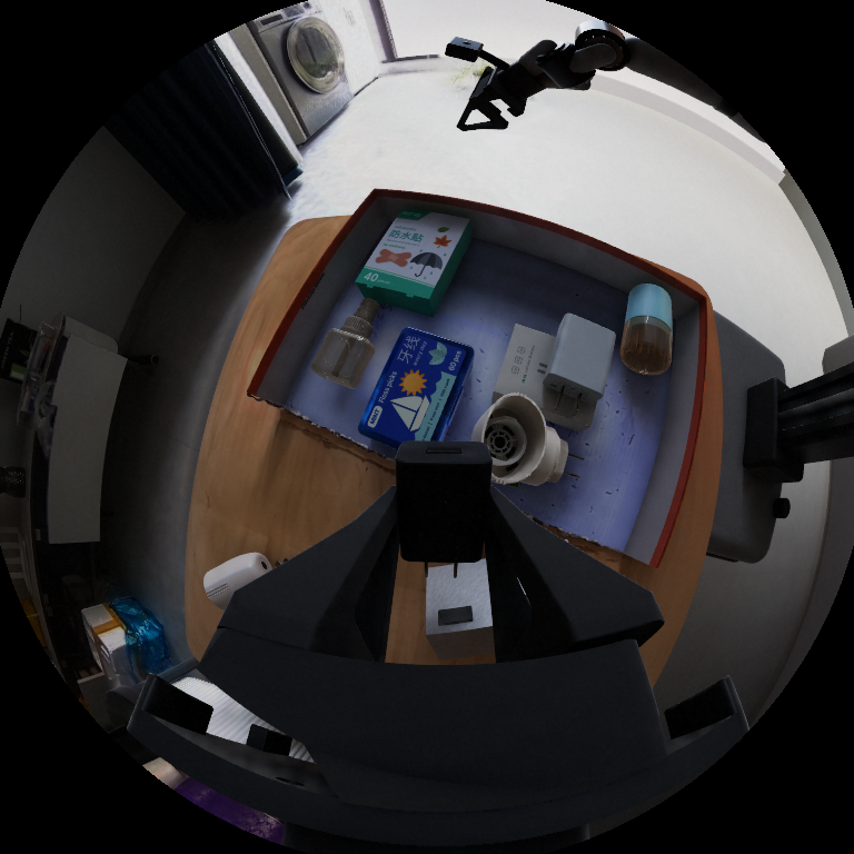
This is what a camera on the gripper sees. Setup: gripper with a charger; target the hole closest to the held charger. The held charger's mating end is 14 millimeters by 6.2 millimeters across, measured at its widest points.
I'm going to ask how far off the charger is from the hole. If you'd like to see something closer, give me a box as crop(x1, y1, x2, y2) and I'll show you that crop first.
crop(330, 470, 550, 690)
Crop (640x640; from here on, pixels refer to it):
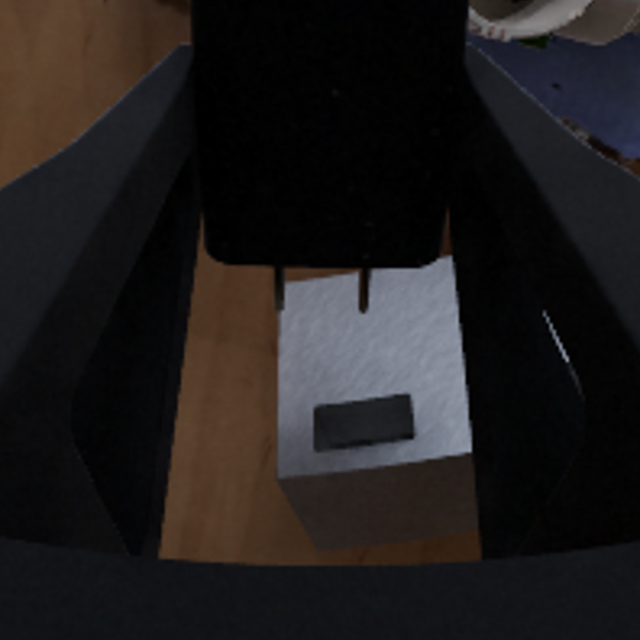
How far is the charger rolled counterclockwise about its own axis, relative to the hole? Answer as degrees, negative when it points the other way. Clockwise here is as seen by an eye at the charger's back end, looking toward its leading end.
-2
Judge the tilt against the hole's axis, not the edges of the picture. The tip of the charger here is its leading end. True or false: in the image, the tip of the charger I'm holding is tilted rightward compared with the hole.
False
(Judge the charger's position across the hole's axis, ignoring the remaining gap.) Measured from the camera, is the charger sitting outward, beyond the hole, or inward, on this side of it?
Outward
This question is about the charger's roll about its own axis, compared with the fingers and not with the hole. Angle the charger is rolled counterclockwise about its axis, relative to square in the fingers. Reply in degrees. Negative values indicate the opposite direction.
-1
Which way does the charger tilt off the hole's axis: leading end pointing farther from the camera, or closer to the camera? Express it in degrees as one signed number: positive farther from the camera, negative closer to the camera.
-3
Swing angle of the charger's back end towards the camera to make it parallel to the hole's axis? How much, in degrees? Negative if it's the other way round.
3
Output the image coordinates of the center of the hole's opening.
x=363, y=422
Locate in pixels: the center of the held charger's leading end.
x=321, y=300
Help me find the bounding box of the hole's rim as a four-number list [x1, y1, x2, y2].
[313, 392, 416, 452]
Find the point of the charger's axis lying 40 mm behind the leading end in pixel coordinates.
x=327, y=81
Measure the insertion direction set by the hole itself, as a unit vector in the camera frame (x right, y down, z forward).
[0.23, 0.89, 0.39]
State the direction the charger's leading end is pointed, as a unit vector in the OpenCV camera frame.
[0.00, 0.95, 0.31]
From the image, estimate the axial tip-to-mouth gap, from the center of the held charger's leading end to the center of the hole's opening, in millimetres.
36.5 mm
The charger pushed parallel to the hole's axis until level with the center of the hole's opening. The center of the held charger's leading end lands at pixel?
x=361, y=415
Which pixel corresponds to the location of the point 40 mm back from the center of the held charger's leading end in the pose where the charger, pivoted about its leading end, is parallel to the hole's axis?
x=256, y=106
